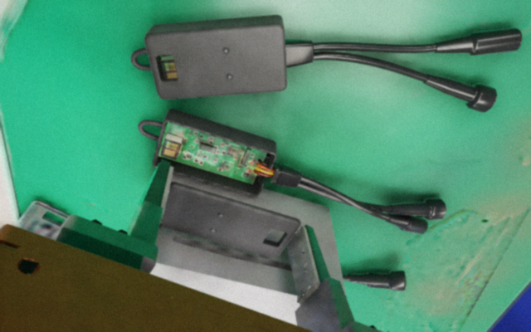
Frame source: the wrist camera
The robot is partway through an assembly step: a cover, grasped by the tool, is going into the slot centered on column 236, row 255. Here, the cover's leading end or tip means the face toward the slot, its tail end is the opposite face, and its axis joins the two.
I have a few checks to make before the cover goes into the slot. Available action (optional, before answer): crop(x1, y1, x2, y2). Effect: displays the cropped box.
crop(80, 62, 350, 332)
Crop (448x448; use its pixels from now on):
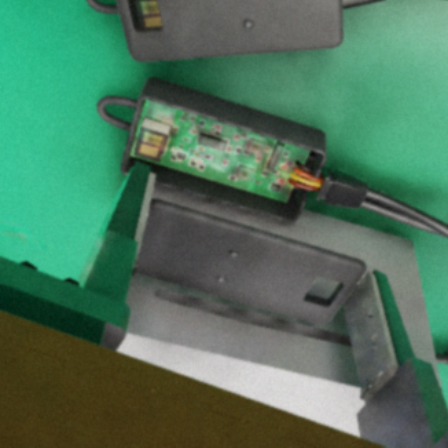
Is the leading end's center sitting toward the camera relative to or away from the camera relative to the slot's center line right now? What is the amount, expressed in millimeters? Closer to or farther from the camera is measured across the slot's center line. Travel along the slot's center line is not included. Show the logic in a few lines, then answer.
Leading end at (228, 298), slot at (259, 320)
Gap along the axis ≈ 2.6 mm
Pushed straight in, it lands at (225, 303)
Its miss has a component of 0.8 px away from the camera
Scale that way ≈ 2.29 px/mm
Offset = 0.8 / 2.29 = 0.3 mm
Answer: away, 0.3 mm
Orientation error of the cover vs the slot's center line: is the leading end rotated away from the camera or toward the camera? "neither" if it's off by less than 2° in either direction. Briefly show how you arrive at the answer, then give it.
If it were straight, the cover would be seen about 45° from end-on
It's seen about 36° from end-on
Its tail end leans 45 - 36 = 9° toward the camera, so its leading end points away from the camera
Answer: away
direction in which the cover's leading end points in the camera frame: [-0.35, 0.66, 0.67]
